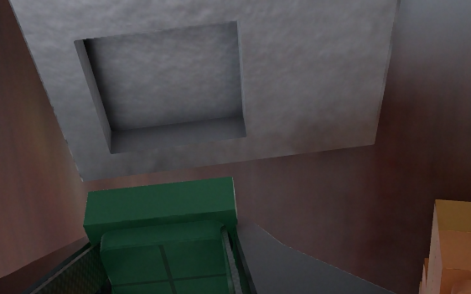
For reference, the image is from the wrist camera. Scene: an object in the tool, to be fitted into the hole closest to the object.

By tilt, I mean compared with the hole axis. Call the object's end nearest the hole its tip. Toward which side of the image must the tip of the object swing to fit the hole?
Left
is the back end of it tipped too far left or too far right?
left
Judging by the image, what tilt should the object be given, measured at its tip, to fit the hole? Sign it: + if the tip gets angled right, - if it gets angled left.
-3°
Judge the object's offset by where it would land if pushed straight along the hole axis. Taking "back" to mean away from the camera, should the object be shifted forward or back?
forward
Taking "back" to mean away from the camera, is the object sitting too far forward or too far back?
too far back
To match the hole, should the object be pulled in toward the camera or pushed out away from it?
Pulled in
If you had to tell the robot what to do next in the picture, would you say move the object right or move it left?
I'd say move it right.
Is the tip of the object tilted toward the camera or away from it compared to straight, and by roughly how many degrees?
Away from the camera, 3°
